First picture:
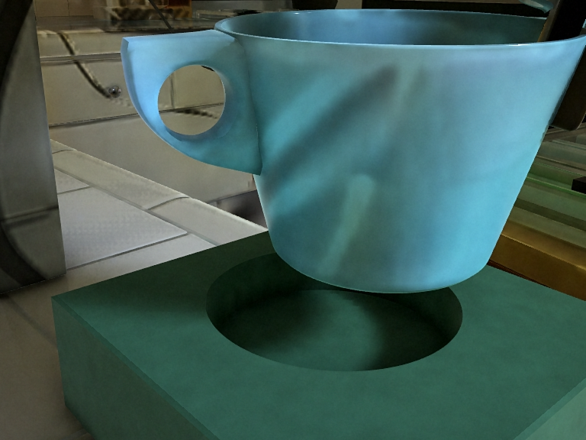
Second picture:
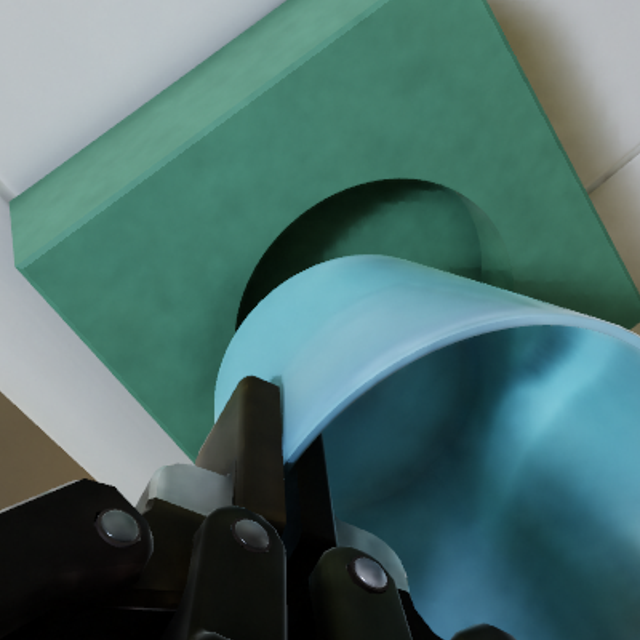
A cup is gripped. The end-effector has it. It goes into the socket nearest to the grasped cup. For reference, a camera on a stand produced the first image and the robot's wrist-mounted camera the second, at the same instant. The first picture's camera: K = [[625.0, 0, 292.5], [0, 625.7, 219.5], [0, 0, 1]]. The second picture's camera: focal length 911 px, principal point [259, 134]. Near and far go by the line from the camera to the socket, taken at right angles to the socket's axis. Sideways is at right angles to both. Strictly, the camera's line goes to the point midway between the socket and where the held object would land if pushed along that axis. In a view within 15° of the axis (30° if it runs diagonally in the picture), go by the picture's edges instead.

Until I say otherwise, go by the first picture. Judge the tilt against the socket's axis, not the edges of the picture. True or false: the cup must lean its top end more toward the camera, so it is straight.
False

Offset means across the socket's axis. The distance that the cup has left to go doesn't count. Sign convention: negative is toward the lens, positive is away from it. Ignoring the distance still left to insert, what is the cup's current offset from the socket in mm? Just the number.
9.8

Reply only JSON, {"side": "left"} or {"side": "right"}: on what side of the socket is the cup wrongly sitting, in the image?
{"side": "right"}

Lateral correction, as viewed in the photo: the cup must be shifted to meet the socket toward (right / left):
Left

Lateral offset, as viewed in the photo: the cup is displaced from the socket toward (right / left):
Right
